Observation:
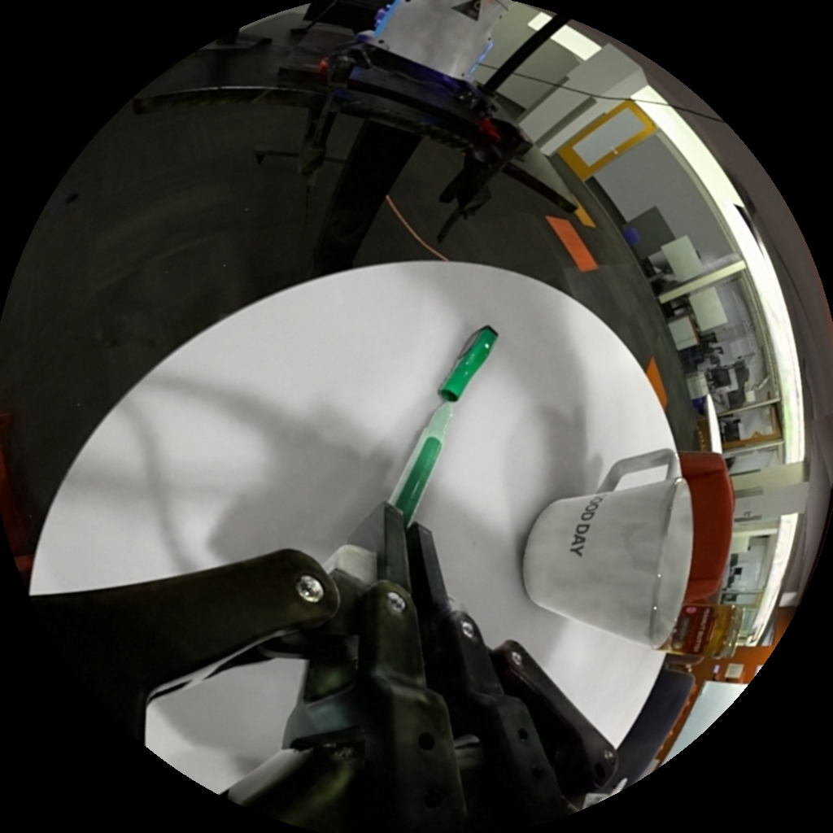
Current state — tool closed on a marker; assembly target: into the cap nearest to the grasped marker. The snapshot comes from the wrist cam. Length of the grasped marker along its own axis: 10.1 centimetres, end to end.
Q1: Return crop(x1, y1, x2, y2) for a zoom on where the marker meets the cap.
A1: crop(410, 360, 510, 460)
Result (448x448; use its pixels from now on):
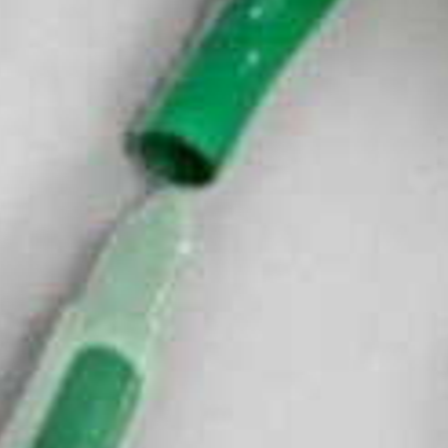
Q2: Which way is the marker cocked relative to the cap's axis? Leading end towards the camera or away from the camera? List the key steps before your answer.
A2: If it were straight, the marker would be seen about 60° from end-on
It's seen about 46° from end-on
Its tail end leans 60 - 46 = 14° towards the camera, so its leading end points away from the camera
Answer: away
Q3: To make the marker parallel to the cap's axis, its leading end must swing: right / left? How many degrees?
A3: right, 5 deg
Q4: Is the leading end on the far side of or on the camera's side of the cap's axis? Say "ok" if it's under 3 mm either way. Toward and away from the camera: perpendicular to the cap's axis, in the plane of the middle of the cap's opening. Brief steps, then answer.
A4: Leading end at (187, 163), cap at (175, 159)
Gap along the axis ≈ 0.9 mm
Pushed straight in, it lands at (191, 157)
Its miss has a component of 9.8 px towards the camera
Scale that way ≈ 4.66 px/mm
Offset = 9.8 / 4.66 = 2.1 mm
Answer: ok
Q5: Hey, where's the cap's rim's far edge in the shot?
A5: (165, 177)
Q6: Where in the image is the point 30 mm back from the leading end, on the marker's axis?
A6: (94, 374)
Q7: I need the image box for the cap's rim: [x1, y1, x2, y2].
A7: [139, 131, 212, 186]
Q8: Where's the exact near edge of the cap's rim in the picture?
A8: (186, 141)
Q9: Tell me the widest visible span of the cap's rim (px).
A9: 81 px
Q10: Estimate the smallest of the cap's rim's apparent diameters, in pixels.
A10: 41 px
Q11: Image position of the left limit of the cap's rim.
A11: (140, 138)
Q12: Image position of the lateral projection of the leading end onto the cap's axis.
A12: (172, 165)
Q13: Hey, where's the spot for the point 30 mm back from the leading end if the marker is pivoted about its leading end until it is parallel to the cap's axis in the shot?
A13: (54, 392)
